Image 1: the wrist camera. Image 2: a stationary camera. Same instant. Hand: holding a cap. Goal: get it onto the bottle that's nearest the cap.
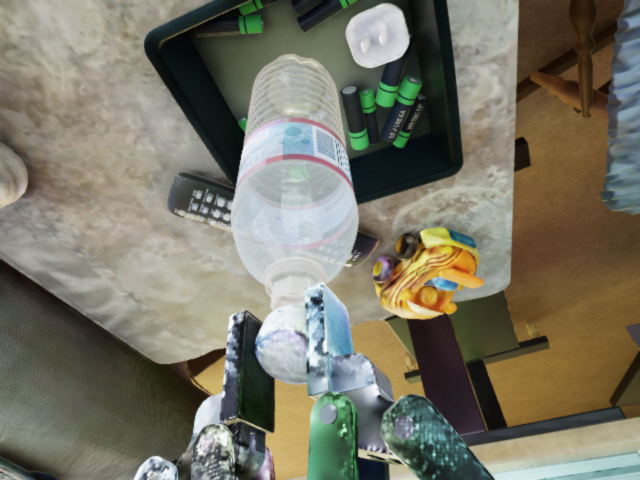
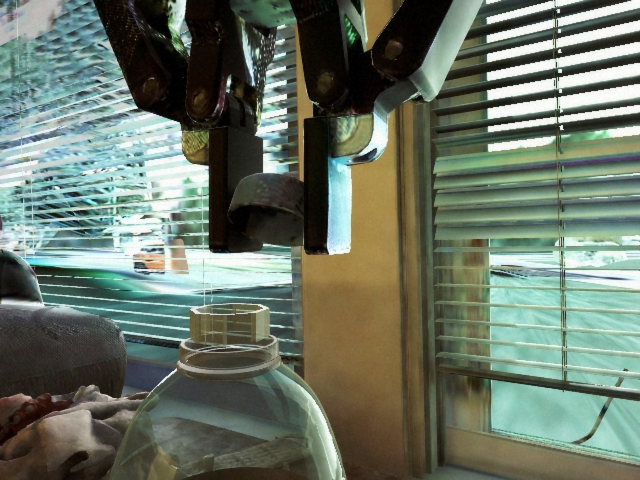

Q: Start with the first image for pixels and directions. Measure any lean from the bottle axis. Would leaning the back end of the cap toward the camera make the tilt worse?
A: Yes
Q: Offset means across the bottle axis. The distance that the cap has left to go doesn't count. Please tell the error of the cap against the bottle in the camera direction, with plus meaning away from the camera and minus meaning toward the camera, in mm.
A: -13 mm
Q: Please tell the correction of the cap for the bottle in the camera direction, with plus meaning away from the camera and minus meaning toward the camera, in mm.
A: +13 mm
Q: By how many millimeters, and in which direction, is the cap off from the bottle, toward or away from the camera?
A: 13 mm toward the camera
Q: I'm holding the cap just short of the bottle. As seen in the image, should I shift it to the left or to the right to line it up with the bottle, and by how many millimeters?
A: To the left, 1 mm
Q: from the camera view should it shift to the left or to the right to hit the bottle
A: to the left
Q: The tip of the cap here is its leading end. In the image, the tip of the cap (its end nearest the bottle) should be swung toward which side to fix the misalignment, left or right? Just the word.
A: left
